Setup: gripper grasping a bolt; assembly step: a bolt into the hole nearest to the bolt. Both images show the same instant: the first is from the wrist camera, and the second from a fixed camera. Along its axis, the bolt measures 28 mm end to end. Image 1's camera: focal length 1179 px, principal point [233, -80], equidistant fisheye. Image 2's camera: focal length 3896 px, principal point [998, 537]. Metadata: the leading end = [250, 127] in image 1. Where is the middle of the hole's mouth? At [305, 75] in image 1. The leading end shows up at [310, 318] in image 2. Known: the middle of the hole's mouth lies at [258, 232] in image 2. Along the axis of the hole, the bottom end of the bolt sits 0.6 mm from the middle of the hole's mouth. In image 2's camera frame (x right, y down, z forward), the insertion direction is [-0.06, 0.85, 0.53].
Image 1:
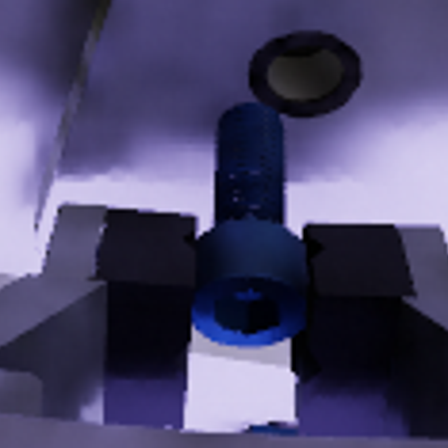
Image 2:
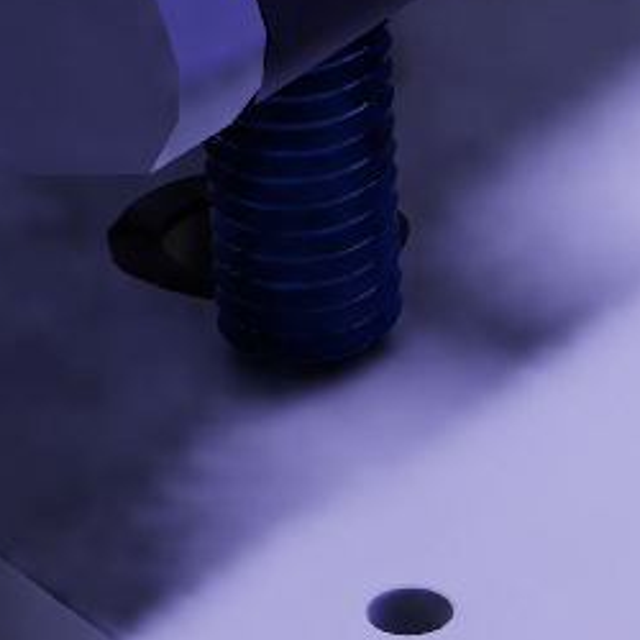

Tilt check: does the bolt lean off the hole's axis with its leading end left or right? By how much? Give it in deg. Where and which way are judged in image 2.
1° right

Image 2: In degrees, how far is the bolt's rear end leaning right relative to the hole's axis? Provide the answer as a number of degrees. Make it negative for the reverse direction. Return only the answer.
-1

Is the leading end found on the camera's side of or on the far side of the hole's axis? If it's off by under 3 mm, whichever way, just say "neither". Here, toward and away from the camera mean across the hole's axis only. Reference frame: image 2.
camera's side

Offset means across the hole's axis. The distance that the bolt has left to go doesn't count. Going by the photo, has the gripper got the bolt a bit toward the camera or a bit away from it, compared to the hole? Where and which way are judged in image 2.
A bit toward the camera, 9 mm.

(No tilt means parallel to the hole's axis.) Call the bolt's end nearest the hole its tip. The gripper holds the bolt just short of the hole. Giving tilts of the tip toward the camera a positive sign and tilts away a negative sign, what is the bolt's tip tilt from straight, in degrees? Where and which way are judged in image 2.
-3°

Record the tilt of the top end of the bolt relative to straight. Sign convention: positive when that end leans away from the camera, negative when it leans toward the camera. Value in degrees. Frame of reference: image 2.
-3°

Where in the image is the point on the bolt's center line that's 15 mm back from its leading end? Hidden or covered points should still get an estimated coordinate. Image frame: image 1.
[249, 220]

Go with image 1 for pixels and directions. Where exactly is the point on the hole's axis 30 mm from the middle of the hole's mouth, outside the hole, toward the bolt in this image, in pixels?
[333, 273]

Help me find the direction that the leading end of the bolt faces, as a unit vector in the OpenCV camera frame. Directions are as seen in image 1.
[0.02, -0.55, 0.84]

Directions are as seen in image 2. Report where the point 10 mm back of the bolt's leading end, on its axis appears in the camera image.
[298, 116]

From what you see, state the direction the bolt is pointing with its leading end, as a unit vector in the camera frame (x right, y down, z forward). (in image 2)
[-0.05, 0.81, 0.58]

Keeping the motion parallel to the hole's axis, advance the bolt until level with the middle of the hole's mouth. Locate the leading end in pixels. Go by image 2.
[311, 330]

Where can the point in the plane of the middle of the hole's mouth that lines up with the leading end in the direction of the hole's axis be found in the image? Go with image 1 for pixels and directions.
[250, 123]

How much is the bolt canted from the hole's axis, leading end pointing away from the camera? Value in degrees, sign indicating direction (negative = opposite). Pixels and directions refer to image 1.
-1
